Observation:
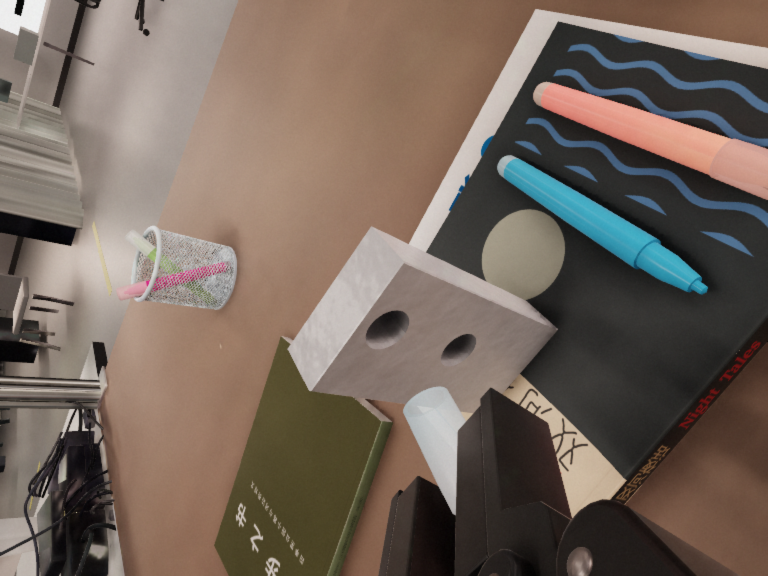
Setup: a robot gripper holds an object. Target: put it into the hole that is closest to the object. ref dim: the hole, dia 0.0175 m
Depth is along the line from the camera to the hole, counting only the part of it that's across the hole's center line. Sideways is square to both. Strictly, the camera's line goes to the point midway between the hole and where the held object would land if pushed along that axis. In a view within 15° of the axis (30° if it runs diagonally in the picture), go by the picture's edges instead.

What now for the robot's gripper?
Tilt the object's rear end 7 deg to the right and 4 deg toward the viewer, pivoting on its leading end. Move the object 4 mm to the right. Then slide it straight in.
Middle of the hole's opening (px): [387, 330]
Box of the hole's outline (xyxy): [365, 310, 409, 349]
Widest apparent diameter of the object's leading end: 50 px
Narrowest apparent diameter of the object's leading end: 22 px
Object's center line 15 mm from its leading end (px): [448, 444]
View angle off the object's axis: 65 deg
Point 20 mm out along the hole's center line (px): [417, 369]
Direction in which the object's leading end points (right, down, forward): [-0.39, -0.68, 0.63]
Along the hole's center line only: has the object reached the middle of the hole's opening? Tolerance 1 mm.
No
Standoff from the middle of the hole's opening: 32 mm
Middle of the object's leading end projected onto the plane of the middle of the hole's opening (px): [378, 336]
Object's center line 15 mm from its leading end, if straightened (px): [453, 440]
